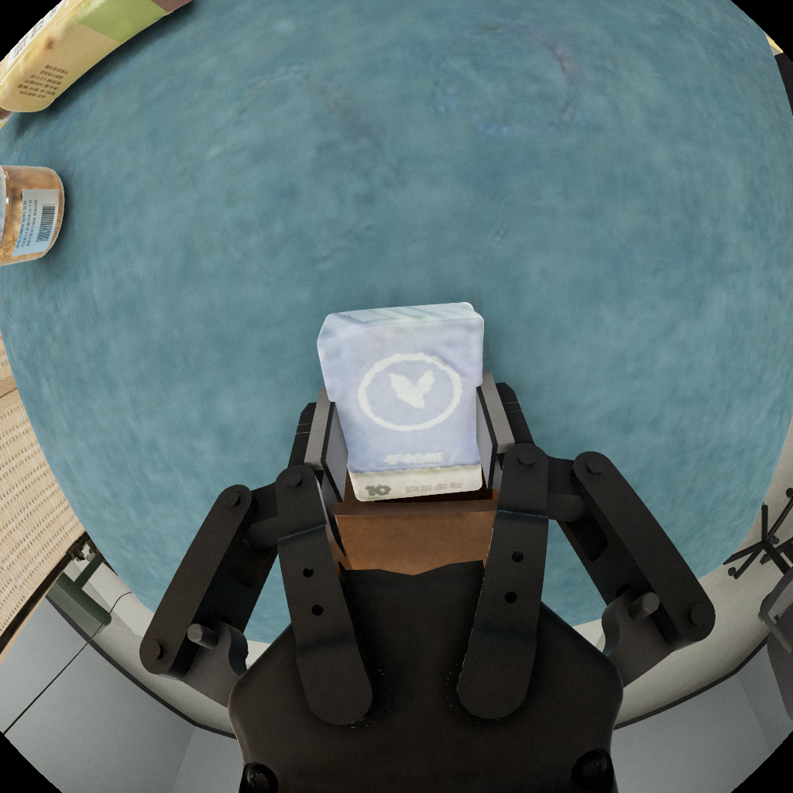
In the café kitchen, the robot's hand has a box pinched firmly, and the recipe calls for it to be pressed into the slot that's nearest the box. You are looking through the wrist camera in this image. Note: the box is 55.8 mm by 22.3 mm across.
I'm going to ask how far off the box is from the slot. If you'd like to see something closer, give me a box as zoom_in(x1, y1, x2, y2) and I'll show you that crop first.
zoom_in(330, 250, 650, 570)
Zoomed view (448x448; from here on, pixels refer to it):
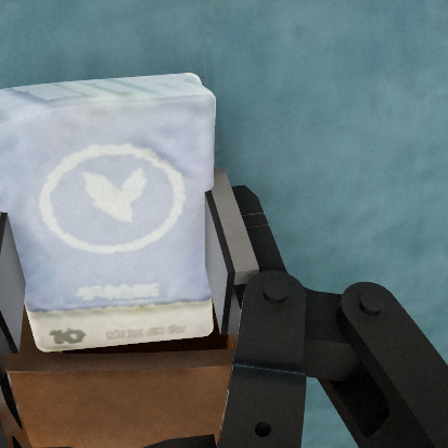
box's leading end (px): (121, 324)
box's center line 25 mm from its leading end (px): (114, 261)
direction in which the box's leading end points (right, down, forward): [0.12, 0.85, 0.51]
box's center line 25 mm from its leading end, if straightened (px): (118, 253)
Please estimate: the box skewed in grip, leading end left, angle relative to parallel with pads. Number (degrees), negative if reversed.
0
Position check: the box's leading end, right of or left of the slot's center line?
left
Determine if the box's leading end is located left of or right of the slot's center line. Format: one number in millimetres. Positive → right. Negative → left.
-7.6
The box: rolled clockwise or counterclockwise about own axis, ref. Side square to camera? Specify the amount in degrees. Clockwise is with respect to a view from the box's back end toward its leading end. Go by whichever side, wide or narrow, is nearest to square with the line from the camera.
2° clockwise
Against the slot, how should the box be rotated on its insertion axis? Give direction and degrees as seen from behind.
Clockwise 2°
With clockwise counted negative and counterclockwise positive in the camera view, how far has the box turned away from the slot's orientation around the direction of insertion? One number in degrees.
+2°
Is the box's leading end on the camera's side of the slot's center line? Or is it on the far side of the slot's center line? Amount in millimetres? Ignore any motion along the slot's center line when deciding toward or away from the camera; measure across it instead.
3.4 mm to the camera's side
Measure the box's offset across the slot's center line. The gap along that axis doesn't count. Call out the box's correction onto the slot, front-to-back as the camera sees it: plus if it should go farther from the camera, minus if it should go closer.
+3.4 mm
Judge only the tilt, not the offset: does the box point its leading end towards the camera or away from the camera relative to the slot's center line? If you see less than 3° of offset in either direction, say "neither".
away
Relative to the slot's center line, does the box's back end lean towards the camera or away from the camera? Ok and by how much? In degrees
9° towards
